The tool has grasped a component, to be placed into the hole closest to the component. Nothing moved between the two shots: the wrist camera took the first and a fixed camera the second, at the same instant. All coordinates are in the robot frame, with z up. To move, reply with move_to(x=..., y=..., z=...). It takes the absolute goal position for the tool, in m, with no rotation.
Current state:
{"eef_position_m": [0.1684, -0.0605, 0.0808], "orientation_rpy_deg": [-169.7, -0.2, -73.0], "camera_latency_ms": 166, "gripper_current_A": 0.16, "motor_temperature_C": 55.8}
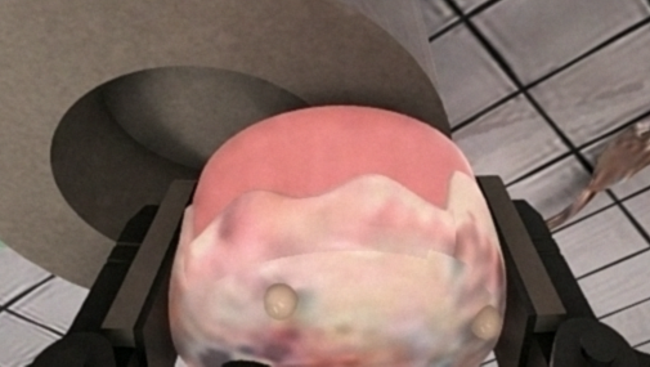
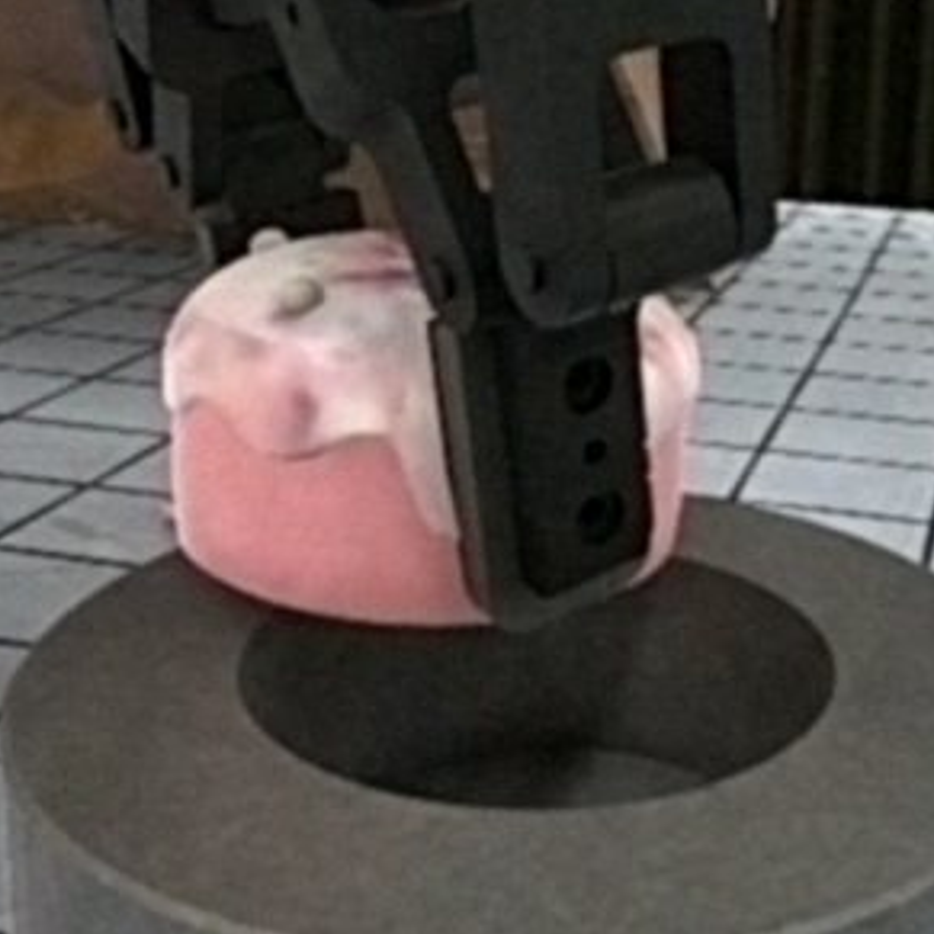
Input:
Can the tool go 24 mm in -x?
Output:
move_to(x=0.1444, y=-0.0605, z=0.0808)
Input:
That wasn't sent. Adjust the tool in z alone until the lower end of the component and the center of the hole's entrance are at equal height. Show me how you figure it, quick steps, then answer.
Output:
Now at [0.1684, -0.0605, 0.0808]
Move by [0.0000, 0.0000, -0.0031]
x: 0.1684 + 0.0000 = 0.1684
y: -0.0605 + 0.0000 = -0.0605
z: 0.0808 - 0.0031 = 0.0777
=> move_to(x=0.1684, y=-0.0605, z=0.0777)
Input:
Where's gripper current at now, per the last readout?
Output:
0.16 A
